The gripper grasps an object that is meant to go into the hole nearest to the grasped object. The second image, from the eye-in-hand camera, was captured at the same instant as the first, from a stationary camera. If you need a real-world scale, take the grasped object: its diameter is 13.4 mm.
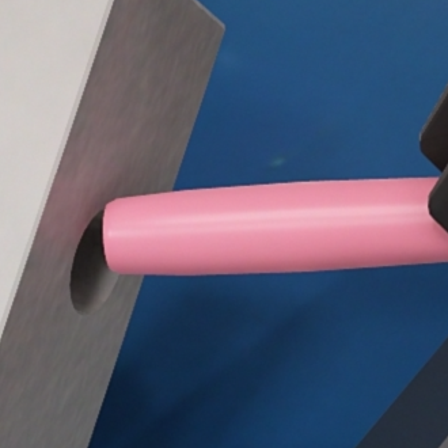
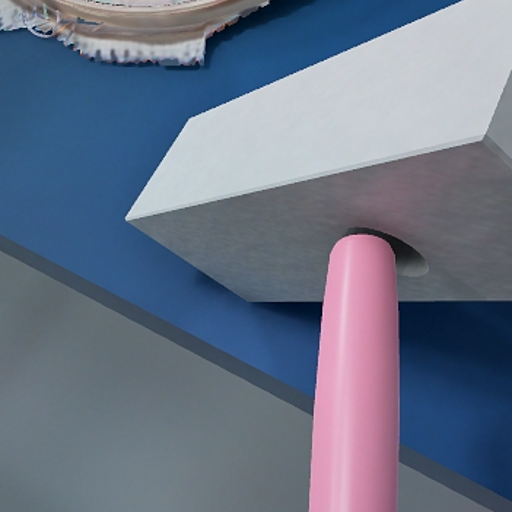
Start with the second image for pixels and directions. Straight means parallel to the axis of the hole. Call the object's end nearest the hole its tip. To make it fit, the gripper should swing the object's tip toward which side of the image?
Right
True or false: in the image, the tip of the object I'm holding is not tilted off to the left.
False
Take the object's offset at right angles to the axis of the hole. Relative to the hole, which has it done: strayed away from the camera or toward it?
toward
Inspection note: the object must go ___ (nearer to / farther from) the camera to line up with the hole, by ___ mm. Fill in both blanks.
Farther from, 7 mm
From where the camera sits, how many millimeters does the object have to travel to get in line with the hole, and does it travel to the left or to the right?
4 mm, to the right
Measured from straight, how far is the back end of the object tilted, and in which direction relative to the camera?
11°, toward the camera
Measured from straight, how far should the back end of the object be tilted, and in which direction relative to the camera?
11°, away from the camera
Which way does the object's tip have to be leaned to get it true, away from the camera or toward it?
Toward
